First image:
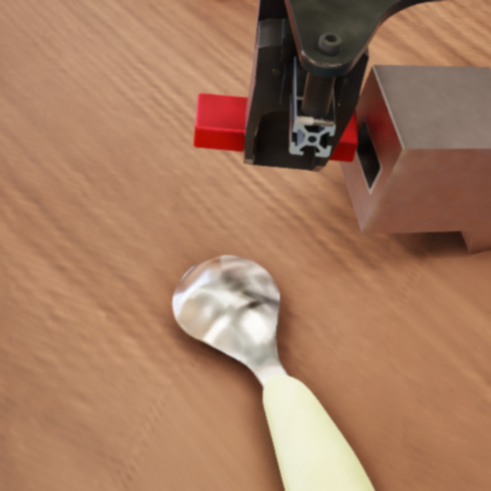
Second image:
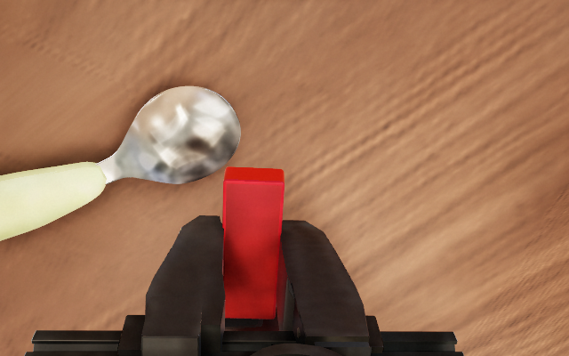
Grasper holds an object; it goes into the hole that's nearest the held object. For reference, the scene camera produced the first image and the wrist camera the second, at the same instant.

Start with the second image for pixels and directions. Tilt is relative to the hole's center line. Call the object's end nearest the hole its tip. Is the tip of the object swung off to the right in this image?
No.
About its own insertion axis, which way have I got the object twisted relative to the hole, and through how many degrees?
Counterclockwise, through 4 degrees.
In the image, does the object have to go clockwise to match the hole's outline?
Yes.
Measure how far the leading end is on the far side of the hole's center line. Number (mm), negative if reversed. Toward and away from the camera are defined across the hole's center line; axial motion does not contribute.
-3.8
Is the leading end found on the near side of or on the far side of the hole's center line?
near side
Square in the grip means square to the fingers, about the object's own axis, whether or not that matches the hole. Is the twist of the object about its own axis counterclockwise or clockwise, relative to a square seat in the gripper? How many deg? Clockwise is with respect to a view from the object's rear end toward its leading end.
2° clockwise
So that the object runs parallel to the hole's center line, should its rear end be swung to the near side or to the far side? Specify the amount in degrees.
1° to the near side
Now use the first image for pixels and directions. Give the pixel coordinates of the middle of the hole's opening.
(366, 154)
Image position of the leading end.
(354, 134)
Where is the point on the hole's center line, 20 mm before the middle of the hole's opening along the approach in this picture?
(304, 155)
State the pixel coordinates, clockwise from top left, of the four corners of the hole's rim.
(364, 119), (380, 167), (369, 190), (354, 143)
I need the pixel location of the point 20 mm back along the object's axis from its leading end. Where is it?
(289, 128)
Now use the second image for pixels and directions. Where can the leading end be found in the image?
(248, 310)
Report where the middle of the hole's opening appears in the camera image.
(230, 313)
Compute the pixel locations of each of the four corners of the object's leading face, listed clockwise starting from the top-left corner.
(222, 300), (274, 301), (275, 320), (220, 319)
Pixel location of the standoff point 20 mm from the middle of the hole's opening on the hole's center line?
(215, 268)
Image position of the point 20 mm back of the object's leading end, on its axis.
(250, 259)
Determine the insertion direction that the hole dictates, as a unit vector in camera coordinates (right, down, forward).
[0.17, 0.81, 0.56]
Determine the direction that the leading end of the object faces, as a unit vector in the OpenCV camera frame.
[-0.07, 0.87, 0.49]
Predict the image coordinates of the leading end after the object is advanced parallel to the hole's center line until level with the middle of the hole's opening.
(250, 315)
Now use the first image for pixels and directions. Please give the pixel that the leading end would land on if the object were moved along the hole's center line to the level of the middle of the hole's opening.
(362, 134)
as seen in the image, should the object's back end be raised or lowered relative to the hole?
it should be lowered.
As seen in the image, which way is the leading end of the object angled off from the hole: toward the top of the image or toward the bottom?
bottom
